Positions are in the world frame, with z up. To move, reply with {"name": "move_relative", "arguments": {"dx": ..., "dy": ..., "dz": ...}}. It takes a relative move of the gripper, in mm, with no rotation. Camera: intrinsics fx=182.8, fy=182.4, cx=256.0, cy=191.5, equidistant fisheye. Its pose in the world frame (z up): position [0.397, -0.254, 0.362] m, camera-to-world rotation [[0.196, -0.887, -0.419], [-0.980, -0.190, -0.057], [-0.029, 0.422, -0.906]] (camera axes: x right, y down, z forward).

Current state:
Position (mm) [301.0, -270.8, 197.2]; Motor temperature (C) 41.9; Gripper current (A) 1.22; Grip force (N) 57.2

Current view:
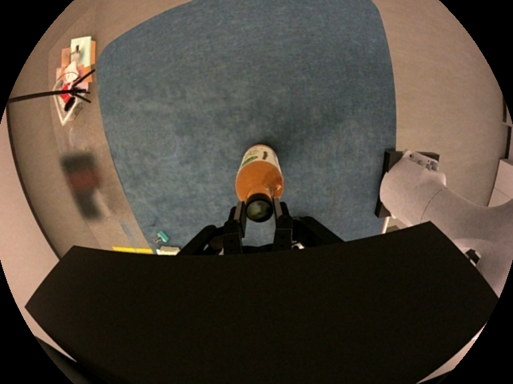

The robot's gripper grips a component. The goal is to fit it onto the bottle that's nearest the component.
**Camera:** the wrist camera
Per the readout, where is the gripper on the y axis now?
-270.8 mm

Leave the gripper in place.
{"name": "move_relative", "arguments": {"dx": 0.0, "dy": 0.0, "dz": 0.0}}

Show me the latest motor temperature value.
41.9 C
